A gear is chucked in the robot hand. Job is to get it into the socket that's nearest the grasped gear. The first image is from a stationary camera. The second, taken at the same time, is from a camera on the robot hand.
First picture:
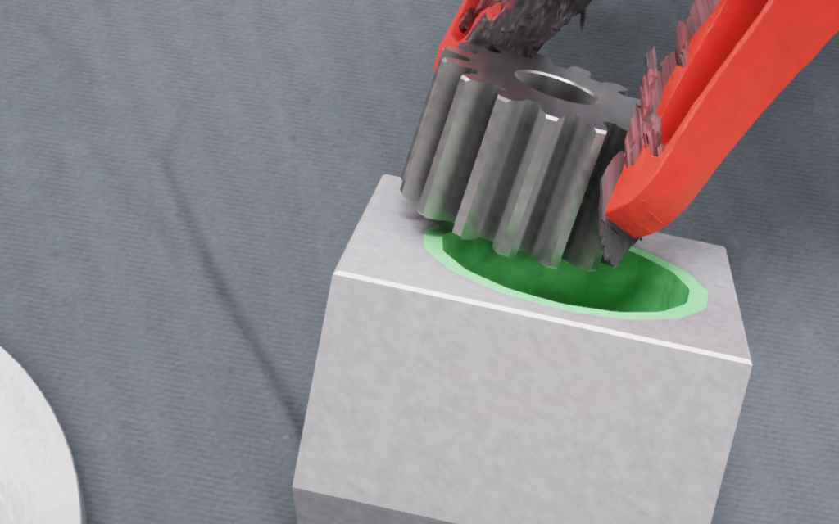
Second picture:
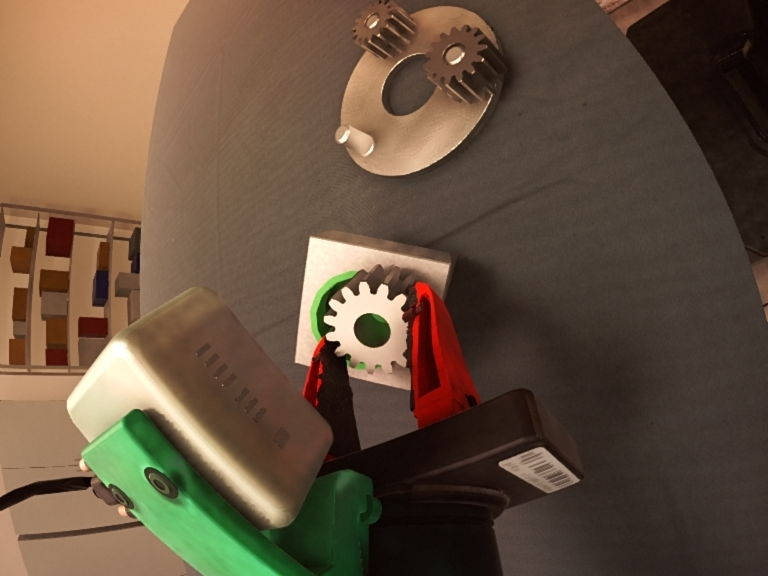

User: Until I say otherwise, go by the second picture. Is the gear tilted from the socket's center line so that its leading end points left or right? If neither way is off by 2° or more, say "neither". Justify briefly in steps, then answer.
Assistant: Leading end at (385, 307)
20 mm back along its center line: (375, 325)
If it were straight, that would be at (378, 320)
The difference has a component of 3.3 px left
At about 2.37 px/mm, that's 3.3 / 2.37 = 1.4 mm
Its tail end leans asin(1.4 / 20) = 4° that way, so its leading end points right
Answer: right
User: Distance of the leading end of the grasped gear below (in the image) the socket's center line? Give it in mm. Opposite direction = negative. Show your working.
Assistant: Leading end at (385, 307), socket at (359, 322)
Gap along the axis ≈ 3.1 mm
Pushed straight in, it lands at (386, 306)
Its miss has a component of 17.4 px up in the image
Scale that way ≈ 2.0 px/mm
Offset = 17.4 / 2.0 = 8.7 mm
Answer: -8.7
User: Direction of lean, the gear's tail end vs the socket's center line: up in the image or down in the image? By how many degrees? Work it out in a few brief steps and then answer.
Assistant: Leading end at (385, 307)
20 mm back along its center line: (375, 325)
If it were straight, that would be at (378, 320)
The difference has a component of 4.7 px down in the image
At about 2.28 px/mm, that's 4.7 / 2.28 = 2.1 mm
Its tail end leans asin(2.1 / 20) = 6° that way, so its leading end points up in the image
Answer: 6° down
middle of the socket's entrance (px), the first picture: (565, 265)
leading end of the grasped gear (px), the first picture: (510, 218)
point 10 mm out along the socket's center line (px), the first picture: (577, 211)
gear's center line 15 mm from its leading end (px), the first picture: (537, 142)
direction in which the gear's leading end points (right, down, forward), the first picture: [-0.30, 0.89, 0.34]
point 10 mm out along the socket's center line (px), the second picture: (354, 328)
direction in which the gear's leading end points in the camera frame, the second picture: [0.22, -0.32, 0.92]
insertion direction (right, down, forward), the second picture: [0.15, -0.22, 0.96]
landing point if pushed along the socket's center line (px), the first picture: (507, 235)
